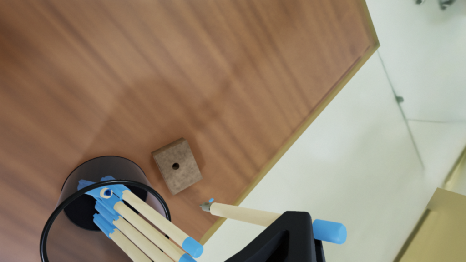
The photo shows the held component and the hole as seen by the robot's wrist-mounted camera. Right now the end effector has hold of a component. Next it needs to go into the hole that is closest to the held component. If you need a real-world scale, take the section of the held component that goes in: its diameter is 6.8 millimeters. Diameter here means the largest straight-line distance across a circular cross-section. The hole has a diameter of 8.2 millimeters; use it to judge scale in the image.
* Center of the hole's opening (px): (175, 166)
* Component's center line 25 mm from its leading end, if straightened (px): (212, 219)
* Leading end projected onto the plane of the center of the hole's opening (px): (170, 171)
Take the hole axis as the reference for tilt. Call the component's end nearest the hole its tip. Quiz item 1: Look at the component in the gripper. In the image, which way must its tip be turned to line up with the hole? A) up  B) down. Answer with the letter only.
A
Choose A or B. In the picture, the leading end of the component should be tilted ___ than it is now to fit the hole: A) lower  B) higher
B
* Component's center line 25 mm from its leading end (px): (219, 209)
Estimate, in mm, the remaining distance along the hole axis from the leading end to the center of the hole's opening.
Hard to tell at this size: about 80 to 110 mm. A closer look would settle it.
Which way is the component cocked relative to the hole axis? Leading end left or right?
Left
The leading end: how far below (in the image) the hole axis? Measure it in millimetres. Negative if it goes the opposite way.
5
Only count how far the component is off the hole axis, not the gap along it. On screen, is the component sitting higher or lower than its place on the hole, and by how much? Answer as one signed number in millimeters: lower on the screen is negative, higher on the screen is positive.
-5 mm
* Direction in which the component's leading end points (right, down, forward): [-0.67, 0.10, 0.73]
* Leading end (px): (199, 205)
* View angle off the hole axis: 23°
